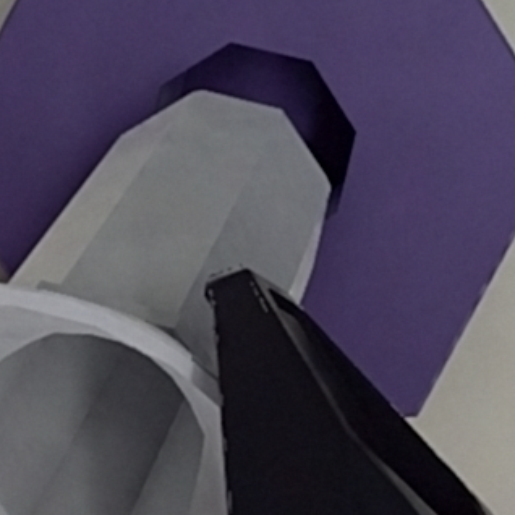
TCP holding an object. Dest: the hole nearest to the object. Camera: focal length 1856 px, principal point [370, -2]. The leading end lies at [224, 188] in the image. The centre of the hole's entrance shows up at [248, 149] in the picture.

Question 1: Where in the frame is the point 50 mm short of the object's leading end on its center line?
[108, 401]

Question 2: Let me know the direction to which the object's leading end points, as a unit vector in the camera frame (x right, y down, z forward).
[0.11, -0.24, 0.96]

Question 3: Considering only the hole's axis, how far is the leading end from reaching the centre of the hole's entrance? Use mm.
Hard to tell from nearly end-on: probably 14 to 37 mm. A side view would help.

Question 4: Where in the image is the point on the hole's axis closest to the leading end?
[233, 170]

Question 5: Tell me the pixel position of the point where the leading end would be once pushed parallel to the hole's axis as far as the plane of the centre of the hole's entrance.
[239, 166]

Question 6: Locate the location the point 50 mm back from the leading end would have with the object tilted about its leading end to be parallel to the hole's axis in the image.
[160, 282]

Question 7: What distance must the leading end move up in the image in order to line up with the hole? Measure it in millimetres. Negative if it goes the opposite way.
2.0

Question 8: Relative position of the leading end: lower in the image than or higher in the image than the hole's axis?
lower

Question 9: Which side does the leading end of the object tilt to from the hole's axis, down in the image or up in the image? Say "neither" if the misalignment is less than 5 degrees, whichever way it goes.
up

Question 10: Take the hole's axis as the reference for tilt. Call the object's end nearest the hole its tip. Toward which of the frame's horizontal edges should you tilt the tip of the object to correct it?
Toward the bottom edge
